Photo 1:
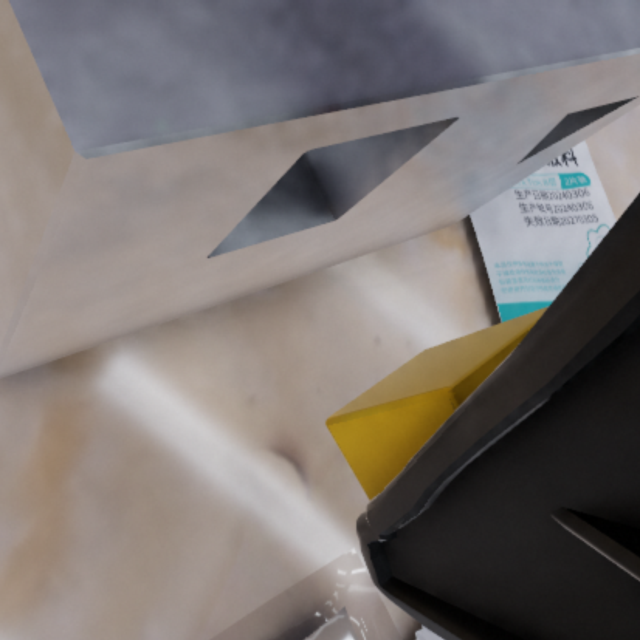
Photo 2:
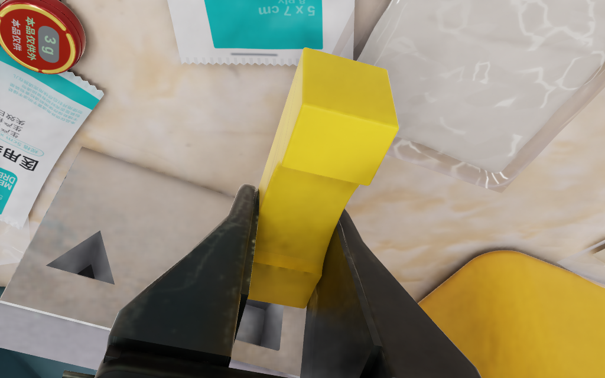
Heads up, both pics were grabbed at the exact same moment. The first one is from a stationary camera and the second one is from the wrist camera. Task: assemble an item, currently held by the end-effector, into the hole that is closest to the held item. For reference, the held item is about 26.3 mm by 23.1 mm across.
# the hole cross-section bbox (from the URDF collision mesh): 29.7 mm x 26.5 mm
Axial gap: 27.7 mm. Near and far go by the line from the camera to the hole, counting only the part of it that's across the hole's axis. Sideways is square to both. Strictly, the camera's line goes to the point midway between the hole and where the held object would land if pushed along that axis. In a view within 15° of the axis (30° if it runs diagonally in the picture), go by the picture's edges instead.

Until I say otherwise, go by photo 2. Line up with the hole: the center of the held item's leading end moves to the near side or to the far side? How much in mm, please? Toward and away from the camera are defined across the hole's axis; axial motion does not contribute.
3 mm to the far side
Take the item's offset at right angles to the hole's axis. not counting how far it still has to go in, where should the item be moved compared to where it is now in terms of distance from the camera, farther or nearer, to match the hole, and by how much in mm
farther, 3 mm
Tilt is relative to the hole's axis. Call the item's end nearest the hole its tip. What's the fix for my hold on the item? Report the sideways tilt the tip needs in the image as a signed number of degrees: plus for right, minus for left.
-8°
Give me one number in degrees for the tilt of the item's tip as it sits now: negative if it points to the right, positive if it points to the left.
-8°
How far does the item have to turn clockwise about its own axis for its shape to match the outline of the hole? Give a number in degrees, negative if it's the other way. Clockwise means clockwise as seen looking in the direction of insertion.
2
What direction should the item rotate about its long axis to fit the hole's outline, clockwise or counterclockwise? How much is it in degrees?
2 deg clockwise
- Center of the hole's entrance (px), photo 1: (324, 192)
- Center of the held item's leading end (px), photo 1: (434, 364)
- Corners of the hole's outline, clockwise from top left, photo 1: (306, 150), (462, 115), (336, 220), (205, 259)
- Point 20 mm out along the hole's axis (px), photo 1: (388, 321)
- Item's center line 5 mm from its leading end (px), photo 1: (453, 397)
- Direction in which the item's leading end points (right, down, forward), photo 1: [-0.50, -0.86, 0.03]
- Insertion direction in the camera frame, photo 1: [-0.41, -0.90, 0.14]
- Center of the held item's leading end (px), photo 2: (272, 271)
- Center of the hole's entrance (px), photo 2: (250, 306)
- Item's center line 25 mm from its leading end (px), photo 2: (292, 223)
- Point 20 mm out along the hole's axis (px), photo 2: (270, 279)
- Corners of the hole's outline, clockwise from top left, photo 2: (223, 263), (285, 282), (279, 351), (209, 332)
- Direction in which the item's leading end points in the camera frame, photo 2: [-0.28, 0.69, 0.66]
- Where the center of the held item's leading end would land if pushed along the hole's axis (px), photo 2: (245, 309)
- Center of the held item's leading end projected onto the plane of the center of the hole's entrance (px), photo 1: (343, 182)
